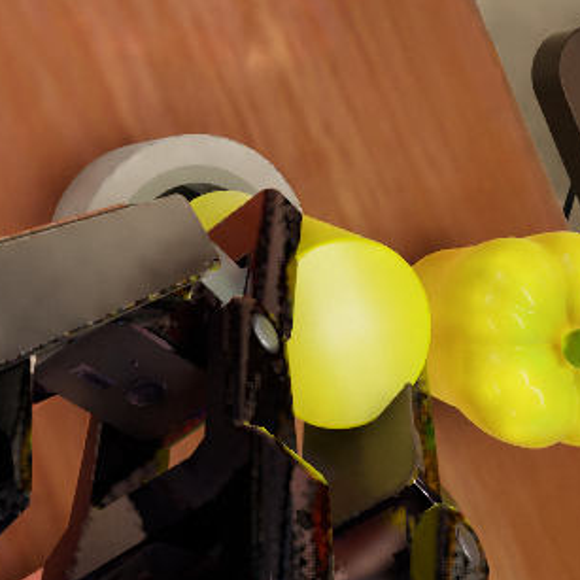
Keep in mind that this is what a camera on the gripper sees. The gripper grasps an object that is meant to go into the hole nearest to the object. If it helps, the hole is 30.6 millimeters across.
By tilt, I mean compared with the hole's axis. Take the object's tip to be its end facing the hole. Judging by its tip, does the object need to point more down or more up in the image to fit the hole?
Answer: down

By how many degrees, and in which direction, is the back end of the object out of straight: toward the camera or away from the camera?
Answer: 2°, away from the camera

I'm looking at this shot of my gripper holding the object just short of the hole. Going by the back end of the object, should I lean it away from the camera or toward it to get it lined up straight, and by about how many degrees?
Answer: Toward the camera, 2°

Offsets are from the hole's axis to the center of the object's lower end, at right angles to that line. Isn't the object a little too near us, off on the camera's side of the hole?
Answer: No

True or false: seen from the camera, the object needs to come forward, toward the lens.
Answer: True

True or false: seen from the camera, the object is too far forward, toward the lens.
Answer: False
